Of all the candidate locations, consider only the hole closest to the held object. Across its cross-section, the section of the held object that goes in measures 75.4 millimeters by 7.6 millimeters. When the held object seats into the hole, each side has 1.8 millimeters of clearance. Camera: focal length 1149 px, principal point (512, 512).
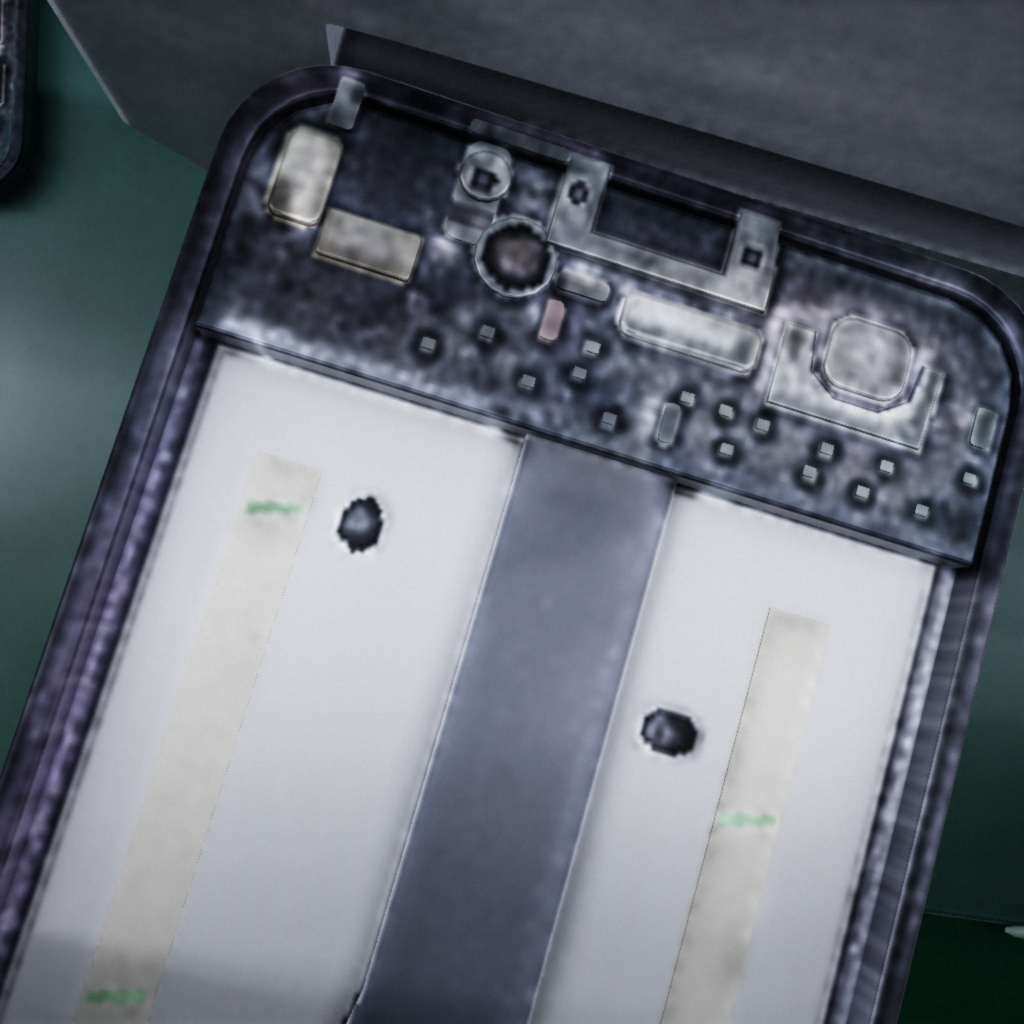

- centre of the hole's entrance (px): (749, 172)
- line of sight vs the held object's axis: 66°
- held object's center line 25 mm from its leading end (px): (588, 447)
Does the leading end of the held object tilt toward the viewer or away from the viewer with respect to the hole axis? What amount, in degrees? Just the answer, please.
4° away
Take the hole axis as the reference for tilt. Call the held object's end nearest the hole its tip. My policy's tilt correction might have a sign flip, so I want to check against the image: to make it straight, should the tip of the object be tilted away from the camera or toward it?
The tip should be tilted toward the camera.
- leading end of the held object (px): (663, 185)
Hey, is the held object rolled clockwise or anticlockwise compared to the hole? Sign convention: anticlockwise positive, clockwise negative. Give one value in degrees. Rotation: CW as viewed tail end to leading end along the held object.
0
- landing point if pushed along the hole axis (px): (673, 146)
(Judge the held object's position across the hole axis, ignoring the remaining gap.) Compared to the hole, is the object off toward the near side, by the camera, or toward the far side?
Toward the near side, 2.2 mm.
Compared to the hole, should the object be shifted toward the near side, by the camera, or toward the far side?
Toward the far side, 2.2 mm.
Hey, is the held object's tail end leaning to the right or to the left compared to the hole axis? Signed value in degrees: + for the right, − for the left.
-2
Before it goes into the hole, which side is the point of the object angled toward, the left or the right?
It's angled toward the right.
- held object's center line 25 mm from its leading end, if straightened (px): (596, 452)
